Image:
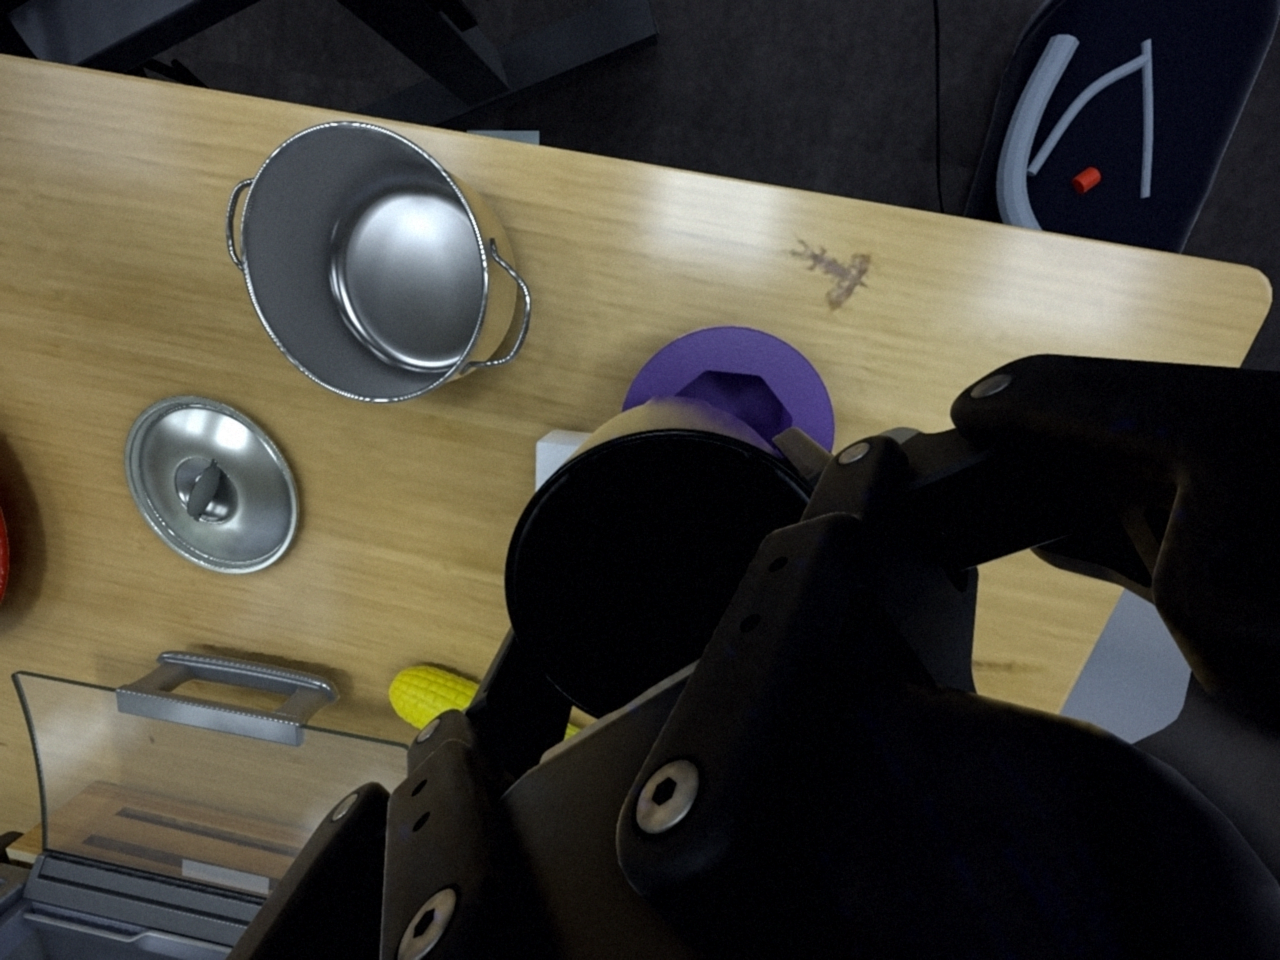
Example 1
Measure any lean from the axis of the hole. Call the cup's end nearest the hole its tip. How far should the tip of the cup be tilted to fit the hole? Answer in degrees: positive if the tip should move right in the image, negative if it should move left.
+4°
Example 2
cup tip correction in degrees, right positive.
4
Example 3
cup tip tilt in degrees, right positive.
-4
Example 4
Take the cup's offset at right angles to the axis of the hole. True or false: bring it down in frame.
False
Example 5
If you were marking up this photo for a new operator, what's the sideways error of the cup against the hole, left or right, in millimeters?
Left, 22.2 mm
